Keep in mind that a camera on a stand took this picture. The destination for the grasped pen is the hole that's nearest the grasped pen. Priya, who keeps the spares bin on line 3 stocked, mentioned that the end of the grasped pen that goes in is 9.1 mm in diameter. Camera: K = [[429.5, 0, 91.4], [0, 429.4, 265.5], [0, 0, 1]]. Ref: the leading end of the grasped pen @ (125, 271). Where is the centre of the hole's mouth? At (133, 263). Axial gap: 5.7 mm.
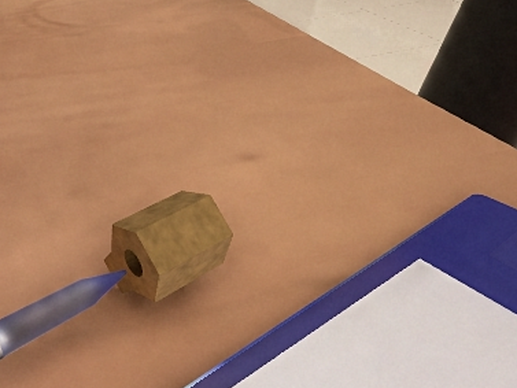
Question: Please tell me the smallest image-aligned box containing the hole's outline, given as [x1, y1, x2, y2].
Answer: [124, 249, 142, 277]

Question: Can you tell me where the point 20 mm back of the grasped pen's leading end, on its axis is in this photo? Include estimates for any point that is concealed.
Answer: (75, 298)

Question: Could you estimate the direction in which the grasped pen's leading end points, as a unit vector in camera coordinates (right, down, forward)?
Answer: [0.79, -0.40, 0.46]

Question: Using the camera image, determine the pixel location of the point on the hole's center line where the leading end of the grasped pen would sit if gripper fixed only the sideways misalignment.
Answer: (119, 270)

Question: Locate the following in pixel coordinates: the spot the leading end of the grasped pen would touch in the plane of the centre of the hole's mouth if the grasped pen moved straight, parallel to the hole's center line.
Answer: (139, 264)

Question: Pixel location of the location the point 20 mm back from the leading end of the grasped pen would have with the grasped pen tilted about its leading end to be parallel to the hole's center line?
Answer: (72, 299)

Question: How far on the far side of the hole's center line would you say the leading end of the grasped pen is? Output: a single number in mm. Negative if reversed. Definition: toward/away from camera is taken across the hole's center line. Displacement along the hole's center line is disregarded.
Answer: -4.1

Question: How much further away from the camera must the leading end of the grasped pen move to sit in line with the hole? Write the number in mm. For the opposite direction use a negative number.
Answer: +4.1

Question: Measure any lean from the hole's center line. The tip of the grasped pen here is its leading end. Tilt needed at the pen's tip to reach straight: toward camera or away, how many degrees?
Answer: Toward, 7.9°

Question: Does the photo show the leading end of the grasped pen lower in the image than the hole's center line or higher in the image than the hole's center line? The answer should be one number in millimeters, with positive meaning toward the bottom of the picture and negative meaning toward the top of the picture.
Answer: +1.3

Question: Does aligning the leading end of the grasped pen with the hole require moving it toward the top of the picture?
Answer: yes
